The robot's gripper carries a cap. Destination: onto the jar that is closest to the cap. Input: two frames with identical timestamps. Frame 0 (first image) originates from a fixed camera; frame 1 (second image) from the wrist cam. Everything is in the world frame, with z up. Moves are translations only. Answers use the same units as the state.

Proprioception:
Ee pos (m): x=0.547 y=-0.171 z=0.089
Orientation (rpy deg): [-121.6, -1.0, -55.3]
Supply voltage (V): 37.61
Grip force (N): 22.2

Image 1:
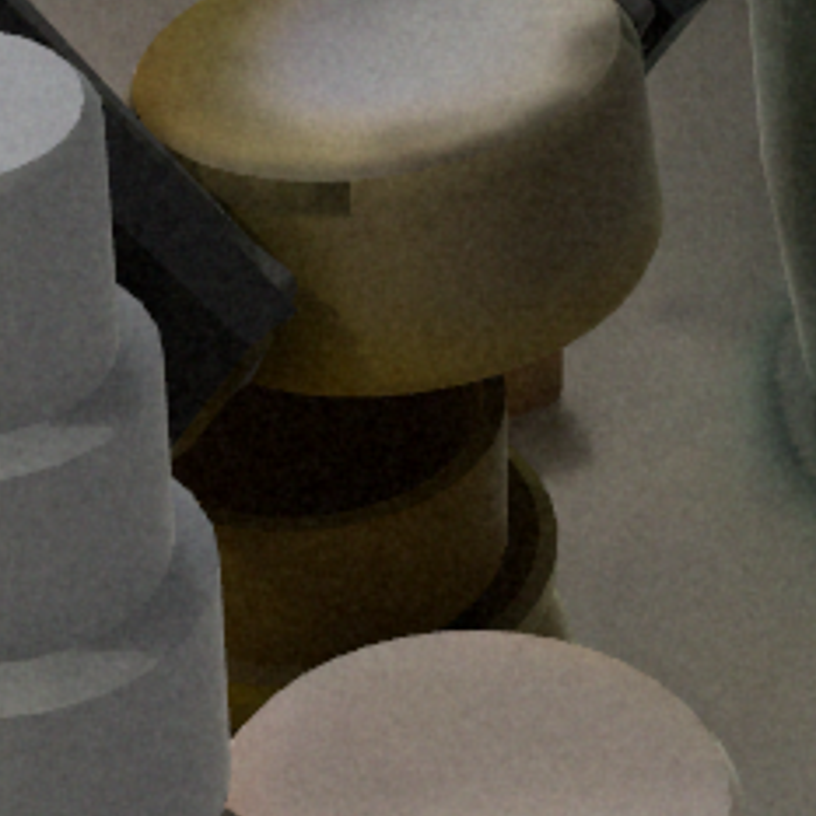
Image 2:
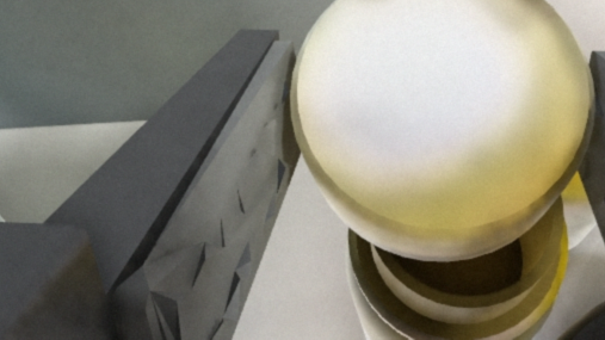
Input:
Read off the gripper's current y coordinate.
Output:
-0.171 m
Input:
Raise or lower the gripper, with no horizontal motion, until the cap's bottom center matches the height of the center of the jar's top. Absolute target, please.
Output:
x=0.547 y=-0.171 z=0.079
